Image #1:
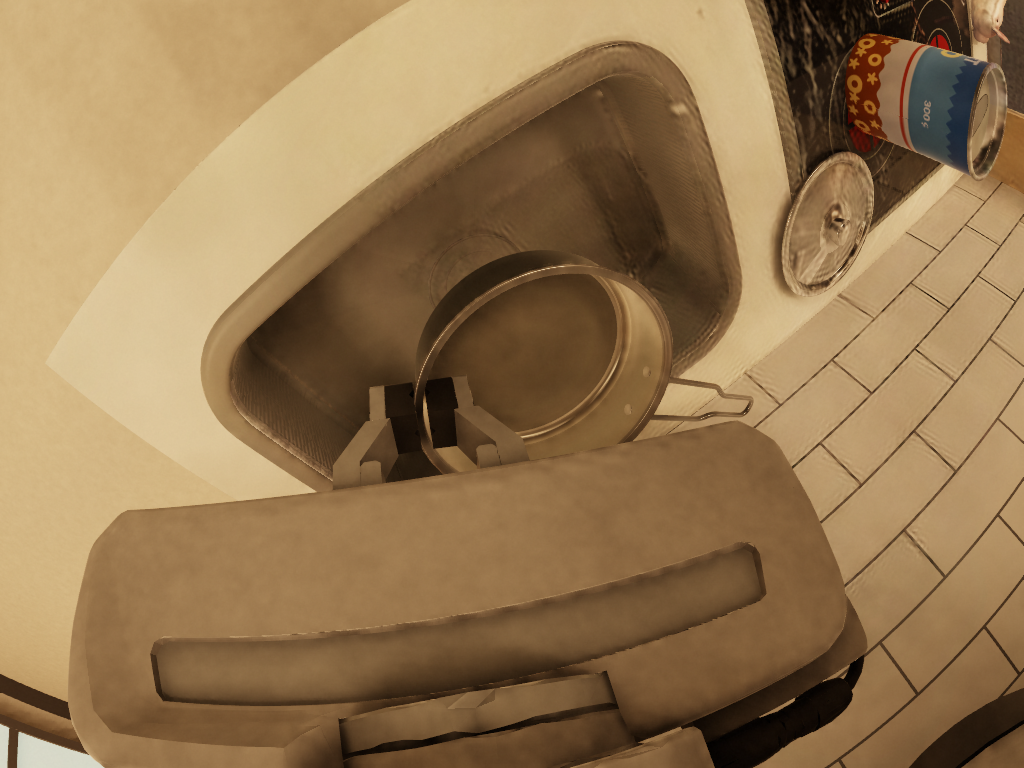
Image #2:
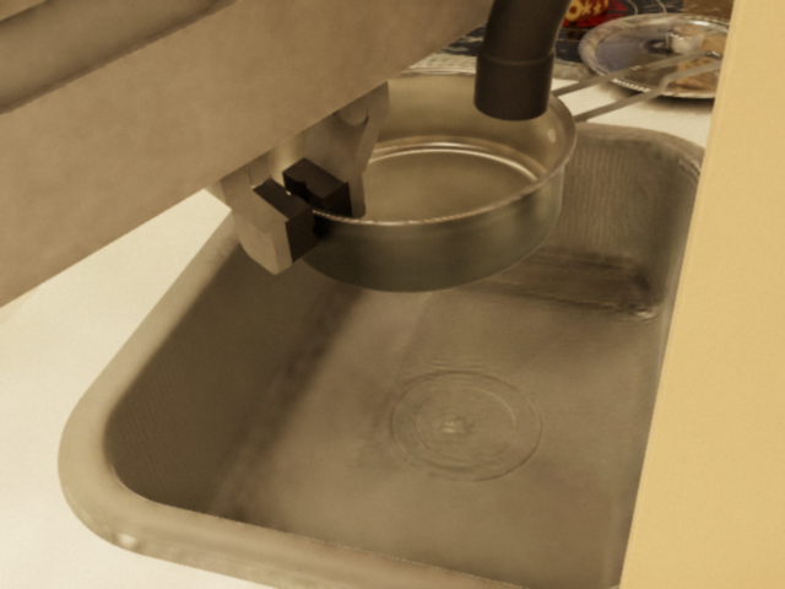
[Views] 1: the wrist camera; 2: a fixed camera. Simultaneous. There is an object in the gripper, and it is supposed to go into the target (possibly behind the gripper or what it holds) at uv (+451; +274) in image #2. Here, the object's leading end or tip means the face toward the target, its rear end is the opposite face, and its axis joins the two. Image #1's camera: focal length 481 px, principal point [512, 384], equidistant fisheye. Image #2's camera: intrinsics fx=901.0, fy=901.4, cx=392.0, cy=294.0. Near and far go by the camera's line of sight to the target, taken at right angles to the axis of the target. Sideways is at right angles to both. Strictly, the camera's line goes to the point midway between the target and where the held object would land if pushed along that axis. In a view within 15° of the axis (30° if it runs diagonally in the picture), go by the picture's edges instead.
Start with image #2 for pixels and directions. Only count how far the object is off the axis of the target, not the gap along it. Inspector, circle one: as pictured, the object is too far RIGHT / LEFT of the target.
Left

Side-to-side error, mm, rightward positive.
-9.7 mm

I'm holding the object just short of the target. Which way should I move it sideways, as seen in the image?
Right.

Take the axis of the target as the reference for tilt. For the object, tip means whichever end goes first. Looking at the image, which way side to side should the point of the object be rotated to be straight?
Left

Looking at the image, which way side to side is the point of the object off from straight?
Right

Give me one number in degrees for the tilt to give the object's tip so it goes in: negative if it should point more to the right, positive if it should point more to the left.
+3°

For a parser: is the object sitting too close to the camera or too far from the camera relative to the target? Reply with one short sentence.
It is too far from the camera.
